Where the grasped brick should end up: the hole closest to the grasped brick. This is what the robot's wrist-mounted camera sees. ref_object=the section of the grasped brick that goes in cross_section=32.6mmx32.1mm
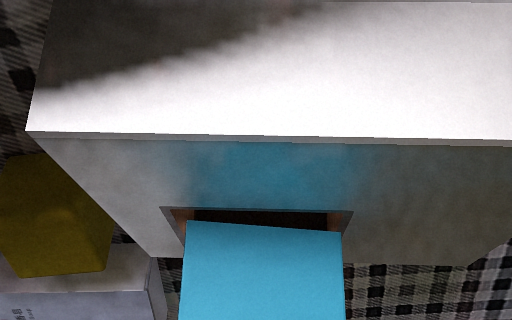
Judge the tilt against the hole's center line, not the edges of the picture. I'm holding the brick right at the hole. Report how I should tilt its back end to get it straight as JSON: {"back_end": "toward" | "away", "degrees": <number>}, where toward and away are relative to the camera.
{"back_end": "away", "degrees": 7}

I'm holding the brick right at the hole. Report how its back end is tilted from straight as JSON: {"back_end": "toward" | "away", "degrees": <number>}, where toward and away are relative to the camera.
{"back_end": "toward", "degrees": 7}

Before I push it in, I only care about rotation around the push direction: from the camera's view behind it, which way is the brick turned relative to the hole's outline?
Clockwise

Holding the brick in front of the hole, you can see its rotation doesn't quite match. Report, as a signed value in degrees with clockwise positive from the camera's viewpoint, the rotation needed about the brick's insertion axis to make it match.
-8 degrees

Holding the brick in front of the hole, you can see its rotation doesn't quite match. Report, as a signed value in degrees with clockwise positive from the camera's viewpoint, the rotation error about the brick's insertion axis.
+8 degrees
